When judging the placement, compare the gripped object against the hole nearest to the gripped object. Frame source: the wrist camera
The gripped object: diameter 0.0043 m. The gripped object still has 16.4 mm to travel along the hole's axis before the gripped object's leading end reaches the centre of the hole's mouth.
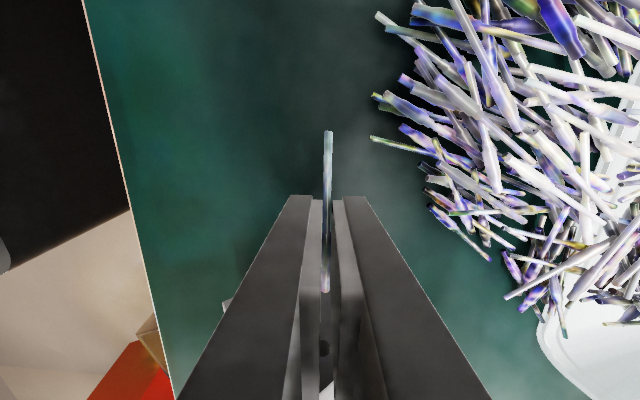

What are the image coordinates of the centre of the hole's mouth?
[322, 348]

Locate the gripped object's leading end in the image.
[325, 290]

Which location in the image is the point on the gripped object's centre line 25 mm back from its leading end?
[326, 221]

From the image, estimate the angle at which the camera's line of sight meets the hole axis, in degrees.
33

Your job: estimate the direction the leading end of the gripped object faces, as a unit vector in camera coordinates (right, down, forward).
[-0.01, 0.95, 0.31]

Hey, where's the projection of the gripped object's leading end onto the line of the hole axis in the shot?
[323, 311]

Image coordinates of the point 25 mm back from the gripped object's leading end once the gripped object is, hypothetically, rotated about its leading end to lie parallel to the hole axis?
[328, 224]

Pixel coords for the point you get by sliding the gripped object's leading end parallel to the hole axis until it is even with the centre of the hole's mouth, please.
[323, 324]

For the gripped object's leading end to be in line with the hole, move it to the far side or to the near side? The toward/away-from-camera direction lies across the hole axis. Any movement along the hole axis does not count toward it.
Near side

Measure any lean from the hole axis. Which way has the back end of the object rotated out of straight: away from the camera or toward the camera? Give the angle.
Away from the camera, 4°

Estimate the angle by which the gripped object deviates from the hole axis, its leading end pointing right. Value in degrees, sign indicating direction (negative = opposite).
1

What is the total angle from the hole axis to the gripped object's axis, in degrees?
4
